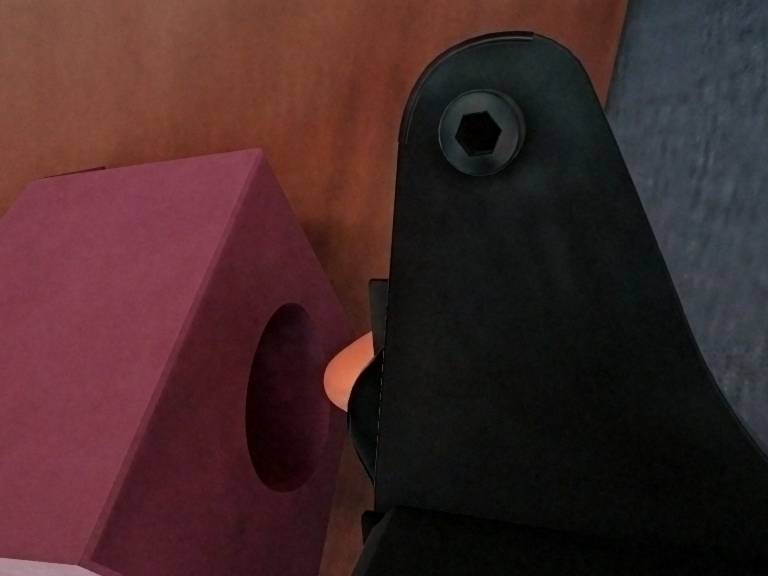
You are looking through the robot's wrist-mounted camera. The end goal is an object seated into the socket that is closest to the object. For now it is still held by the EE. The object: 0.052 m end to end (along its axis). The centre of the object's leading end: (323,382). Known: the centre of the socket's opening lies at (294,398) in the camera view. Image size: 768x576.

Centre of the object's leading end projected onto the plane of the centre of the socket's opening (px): (290,383)

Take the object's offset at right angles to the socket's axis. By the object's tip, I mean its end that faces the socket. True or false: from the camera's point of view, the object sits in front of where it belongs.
True
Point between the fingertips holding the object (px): (535,352)

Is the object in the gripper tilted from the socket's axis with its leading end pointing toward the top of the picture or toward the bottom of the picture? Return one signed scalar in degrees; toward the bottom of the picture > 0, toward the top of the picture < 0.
5

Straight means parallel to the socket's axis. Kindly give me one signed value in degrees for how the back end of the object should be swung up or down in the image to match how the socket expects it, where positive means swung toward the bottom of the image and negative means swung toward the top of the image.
+5°
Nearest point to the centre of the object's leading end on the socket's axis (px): (327,398)

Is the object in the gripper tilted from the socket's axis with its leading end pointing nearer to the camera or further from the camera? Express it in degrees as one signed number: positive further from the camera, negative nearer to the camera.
-15

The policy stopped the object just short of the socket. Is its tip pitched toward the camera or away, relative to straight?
Its tip is pitched toward the camera.
